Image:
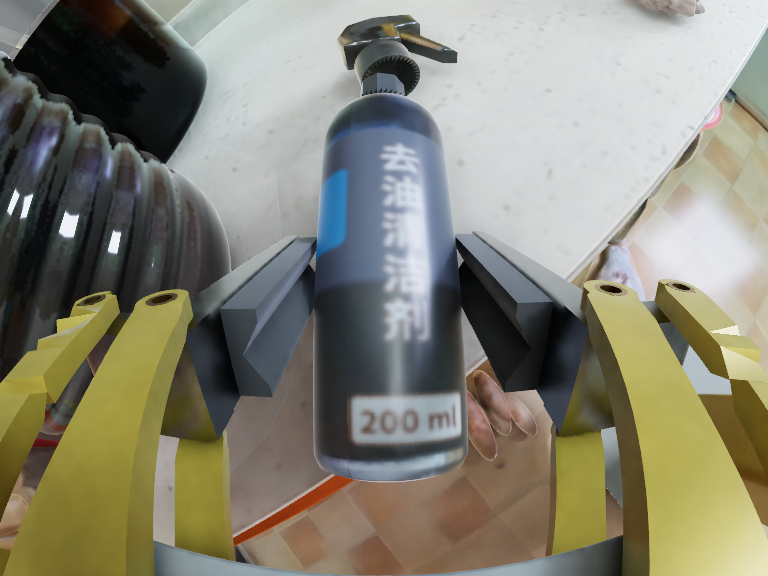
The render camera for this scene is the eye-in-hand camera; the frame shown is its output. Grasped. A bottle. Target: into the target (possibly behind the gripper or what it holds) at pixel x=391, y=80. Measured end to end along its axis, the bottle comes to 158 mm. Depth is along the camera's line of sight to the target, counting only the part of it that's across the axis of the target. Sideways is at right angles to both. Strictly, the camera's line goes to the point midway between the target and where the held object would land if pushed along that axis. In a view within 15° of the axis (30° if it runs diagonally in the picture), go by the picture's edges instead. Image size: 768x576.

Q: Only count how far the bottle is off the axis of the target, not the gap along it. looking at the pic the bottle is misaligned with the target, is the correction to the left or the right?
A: to the right

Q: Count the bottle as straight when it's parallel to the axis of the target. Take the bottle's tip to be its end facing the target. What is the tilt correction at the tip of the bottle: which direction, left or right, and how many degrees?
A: Left, 15°

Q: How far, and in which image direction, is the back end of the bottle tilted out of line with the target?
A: 15° to the left

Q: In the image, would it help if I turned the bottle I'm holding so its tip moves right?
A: No
